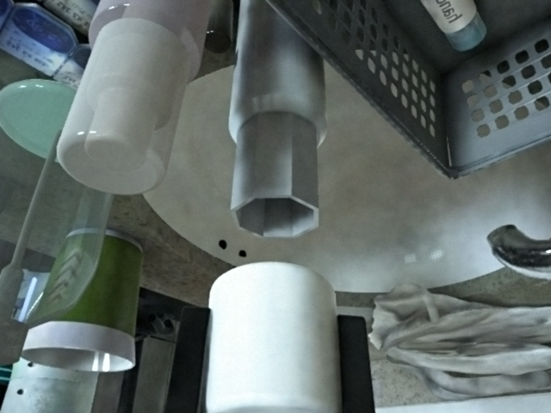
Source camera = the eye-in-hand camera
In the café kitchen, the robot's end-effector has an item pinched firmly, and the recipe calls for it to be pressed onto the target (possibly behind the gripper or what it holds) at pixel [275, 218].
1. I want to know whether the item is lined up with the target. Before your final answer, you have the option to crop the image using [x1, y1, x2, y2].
[120, 93, 440, 413]
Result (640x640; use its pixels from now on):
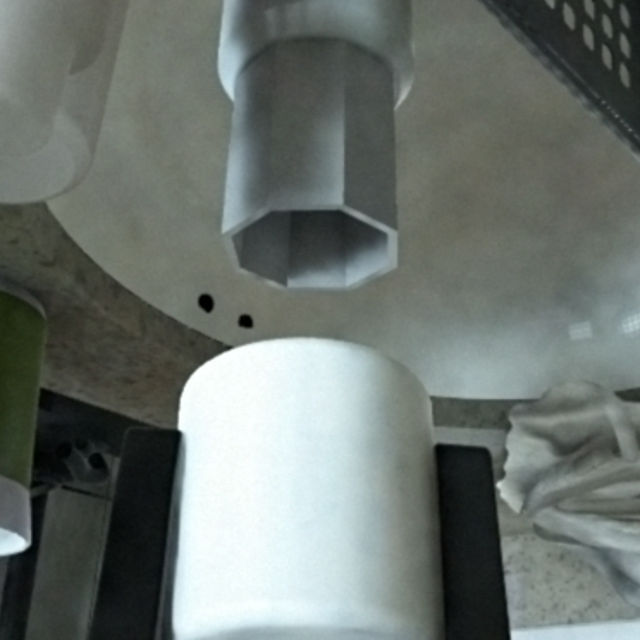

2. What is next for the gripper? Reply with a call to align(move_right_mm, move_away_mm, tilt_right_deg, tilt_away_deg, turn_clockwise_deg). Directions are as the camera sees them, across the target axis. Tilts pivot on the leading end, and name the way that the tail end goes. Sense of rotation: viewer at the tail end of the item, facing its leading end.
align(0.1, 3.1, 0, 8, 0)
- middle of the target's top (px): (311, 251)
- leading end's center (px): (306, 396)
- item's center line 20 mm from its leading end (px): (303, 539)
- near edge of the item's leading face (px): (307, 331)
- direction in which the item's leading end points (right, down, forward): [0.02, -0.78, 0.63]
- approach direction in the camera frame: [0.03, -0.85, 0.52]
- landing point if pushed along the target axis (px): (310, 241)
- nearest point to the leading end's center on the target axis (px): (306, 404)
